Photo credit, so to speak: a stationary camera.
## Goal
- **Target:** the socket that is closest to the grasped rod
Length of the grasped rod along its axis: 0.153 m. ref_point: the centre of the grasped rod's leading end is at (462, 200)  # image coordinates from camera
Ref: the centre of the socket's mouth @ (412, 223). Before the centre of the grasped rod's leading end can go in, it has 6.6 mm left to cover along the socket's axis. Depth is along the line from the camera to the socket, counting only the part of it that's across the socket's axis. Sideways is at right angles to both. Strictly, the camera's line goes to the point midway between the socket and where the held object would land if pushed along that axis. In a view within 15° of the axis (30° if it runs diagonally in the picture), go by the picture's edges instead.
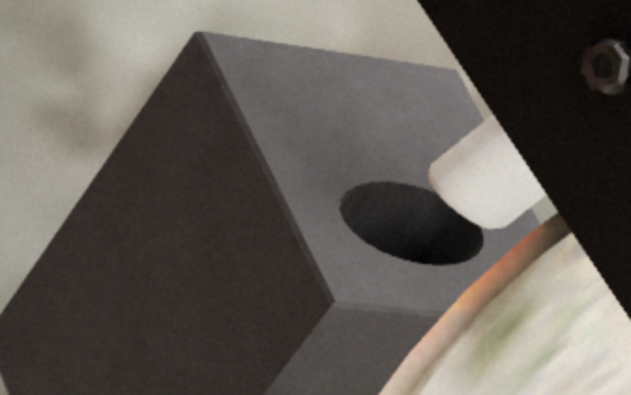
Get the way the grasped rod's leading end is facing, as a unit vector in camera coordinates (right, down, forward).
[-0.75, 0.58, 0.33]

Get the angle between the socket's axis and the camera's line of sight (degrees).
58

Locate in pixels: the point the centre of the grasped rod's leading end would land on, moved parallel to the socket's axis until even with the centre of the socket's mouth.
(425, 248)

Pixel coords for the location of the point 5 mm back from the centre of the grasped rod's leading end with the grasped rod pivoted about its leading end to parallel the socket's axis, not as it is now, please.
(490, 163)

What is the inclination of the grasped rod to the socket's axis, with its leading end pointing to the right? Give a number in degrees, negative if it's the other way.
-13

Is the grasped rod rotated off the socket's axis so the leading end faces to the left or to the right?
Left

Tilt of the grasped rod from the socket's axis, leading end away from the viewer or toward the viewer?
Toward

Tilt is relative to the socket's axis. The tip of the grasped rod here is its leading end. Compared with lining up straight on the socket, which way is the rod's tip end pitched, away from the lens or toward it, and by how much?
Toward the lens, 15°

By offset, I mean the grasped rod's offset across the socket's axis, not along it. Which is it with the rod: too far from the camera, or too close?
Too close to the camera, 2.1 mm.
